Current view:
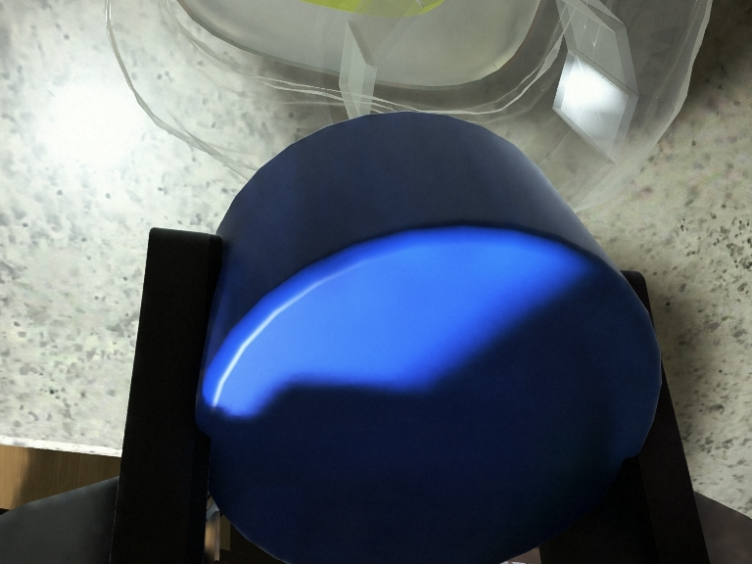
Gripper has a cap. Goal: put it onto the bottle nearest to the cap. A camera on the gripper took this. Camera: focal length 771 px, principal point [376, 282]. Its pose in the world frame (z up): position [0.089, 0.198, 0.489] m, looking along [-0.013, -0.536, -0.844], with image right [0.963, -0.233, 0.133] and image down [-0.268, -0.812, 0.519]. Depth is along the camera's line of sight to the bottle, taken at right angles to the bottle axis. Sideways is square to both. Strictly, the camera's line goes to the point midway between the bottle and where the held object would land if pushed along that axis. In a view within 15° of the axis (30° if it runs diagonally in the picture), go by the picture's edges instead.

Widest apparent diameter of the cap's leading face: 363 px
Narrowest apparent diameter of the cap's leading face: 303 px
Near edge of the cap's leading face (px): [302, 131]
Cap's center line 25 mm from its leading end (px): [437, 429]
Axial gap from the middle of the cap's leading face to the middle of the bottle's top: 15.1 mm
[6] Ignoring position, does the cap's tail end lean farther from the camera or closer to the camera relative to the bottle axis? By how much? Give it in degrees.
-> Farther, 1°
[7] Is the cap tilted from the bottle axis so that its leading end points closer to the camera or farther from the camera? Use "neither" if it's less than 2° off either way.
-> neither
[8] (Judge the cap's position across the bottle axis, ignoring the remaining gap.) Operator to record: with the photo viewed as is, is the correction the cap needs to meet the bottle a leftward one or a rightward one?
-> Rightward
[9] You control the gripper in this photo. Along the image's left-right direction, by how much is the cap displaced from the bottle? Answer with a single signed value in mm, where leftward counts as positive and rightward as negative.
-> +20.2 mm
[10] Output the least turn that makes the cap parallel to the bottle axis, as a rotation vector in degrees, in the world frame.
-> [-1, -1, 0]
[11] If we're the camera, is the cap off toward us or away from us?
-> away from us
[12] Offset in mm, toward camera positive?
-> -5.2 mm
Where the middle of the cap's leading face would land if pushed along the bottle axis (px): [374, 222]
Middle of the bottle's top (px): [498, 117]
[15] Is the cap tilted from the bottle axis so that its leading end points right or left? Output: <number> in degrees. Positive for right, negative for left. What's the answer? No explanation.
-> 0
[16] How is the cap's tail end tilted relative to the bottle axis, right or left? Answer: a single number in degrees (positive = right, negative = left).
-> 0
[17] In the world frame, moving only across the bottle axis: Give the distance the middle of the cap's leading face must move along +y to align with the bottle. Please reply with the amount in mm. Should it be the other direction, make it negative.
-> 9.5
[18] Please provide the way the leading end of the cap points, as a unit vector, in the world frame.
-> [-0.01, 0.02, -1.00]
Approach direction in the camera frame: [-0.13, -0.52, 0.84]
